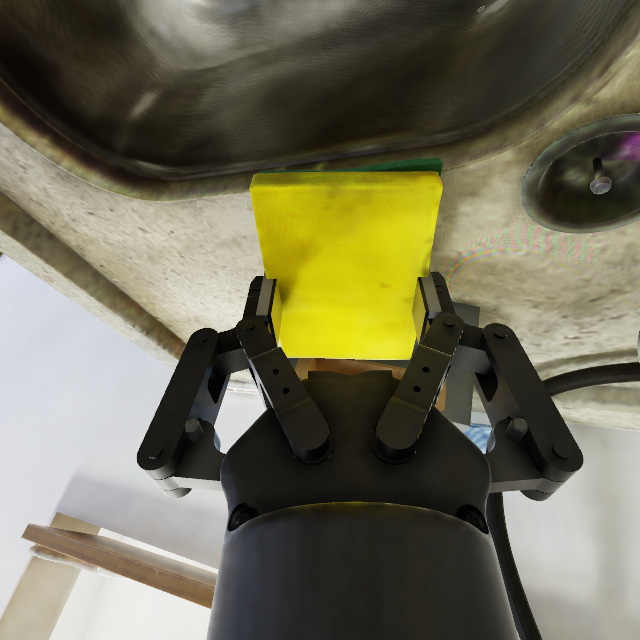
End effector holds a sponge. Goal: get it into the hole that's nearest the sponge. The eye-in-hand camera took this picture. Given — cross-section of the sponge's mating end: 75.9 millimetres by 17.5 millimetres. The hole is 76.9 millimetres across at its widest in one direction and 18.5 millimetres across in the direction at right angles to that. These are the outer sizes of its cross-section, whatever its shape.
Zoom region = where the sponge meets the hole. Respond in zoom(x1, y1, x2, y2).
zoom(200, 160, 530, 490)
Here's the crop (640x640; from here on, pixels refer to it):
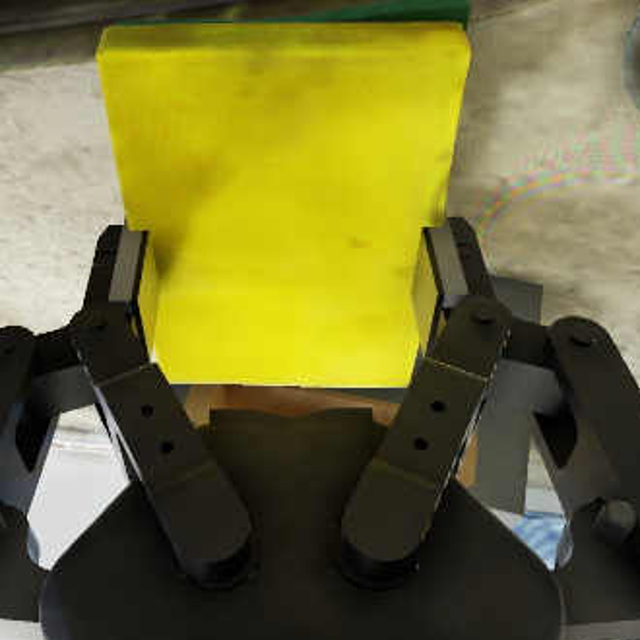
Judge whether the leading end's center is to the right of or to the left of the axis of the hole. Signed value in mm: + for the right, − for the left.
-14.7
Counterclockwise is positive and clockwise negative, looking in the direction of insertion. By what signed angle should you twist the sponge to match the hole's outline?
-13°
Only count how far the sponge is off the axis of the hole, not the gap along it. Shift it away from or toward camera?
Toward
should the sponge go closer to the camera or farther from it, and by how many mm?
closer to the camera, 10.1 mm
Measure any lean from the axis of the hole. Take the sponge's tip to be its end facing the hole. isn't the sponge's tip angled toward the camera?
yes
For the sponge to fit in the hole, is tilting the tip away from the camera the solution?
Yes
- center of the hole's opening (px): (327, 422)
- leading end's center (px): (283, 368)
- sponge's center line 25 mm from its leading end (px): (283, 312)
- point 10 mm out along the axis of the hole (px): (329, 409)
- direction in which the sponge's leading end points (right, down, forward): [0.05, 0.68, 0.73]
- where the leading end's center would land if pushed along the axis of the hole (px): (283, 390)
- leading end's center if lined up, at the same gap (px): (330, 401)
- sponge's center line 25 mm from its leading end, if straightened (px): (282, 329)
